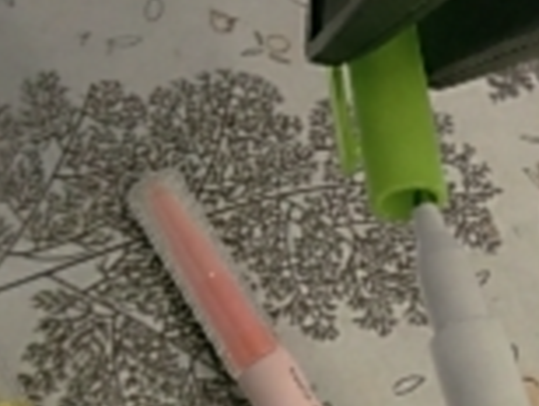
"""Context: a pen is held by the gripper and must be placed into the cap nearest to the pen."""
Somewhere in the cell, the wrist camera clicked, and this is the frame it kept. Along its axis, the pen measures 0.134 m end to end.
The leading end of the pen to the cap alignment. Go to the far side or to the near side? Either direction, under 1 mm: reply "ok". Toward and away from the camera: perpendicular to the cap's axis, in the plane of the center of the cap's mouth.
far side
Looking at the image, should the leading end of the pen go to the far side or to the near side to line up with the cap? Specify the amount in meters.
0.004 m to the far side
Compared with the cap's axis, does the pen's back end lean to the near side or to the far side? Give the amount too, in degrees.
4° to the near side
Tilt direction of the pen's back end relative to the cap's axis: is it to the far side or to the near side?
near side
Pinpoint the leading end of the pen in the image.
[417, 189]
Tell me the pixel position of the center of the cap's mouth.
[409, 203]
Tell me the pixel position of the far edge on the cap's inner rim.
[411, 216]
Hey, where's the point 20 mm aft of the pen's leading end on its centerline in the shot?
[457, 312]
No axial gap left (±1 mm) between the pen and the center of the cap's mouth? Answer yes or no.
yes
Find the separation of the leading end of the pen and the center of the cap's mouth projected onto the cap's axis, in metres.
0.001
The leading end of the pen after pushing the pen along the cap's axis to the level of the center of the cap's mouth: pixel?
[417, 186]
